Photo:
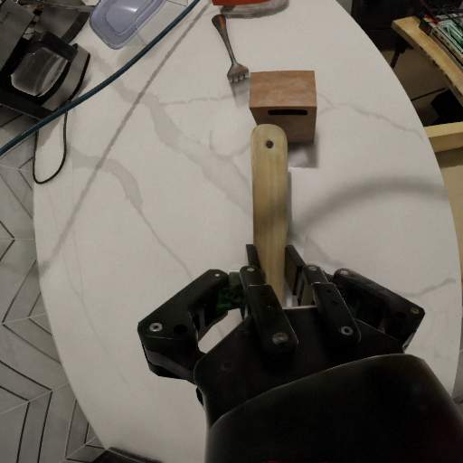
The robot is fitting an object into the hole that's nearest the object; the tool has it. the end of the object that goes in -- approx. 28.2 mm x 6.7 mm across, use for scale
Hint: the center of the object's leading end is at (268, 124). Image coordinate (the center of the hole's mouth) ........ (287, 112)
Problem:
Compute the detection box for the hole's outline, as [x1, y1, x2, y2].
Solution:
[267, 109, 307, 115]

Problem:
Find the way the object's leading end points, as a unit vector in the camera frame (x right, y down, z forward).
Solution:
[0.01, -1.00, -0.05]

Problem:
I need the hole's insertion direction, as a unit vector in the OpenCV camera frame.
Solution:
[0.08, -1.00, 0.00]

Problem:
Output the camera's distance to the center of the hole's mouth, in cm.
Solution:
17.9 cm

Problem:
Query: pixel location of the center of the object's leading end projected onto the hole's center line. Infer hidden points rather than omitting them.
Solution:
(287, 119)

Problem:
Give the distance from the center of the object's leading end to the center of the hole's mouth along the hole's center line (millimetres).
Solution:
6.4 mm

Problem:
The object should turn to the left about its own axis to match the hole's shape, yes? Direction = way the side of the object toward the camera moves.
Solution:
yes

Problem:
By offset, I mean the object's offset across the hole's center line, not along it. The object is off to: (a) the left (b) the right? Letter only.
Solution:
a

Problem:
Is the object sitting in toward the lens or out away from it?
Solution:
out

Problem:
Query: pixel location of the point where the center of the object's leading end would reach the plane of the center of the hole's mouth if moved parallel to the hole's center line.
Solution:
(268, 117)

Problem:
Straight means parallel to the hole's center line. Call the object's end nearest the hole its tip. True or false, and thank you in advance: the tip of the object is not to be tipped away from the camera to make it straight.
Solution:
False

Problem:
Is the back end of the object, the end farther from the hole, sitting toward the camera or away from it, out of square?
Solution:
Away from it

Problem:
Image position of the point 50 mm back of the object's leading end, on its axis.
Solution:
(269, 187)

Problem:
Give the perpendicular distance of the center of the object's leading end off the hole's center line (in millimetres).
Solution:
17.7 mm
